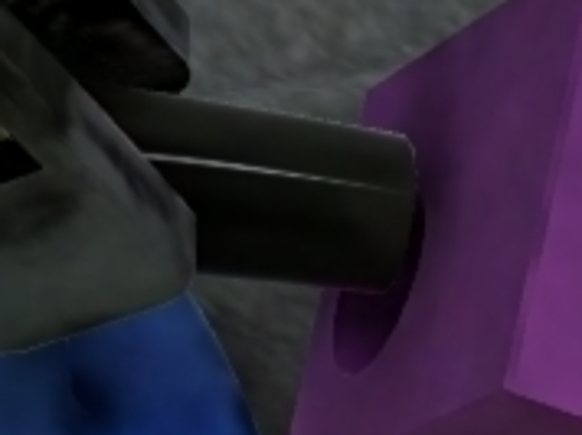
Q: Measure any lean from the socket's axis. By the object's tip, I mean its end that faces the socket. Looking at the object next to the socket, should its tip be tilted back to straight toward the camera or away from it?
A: Its tip should be tilted back away from the camera.
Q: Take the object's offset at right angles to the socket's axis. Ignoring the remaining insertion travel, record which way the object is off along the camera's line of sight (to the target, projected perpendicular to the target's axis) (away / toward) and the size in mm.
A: Toward, 3 mm
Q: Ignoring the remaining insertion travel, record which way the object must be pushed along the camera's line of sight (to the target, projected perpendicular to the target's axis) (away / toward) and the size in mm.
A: Away, 3 mm
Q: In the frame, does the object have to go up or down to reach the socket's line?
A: It has to go down in the frame.
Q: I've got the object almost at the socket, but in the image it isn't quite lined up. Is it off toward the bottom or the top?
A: top
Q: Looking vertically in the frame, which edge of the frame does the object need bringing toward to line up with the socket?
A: The bottom edge
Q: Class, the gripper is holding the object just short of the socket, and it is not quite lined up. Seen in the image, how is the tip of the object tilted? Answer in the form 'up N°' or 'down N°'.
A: up 11°
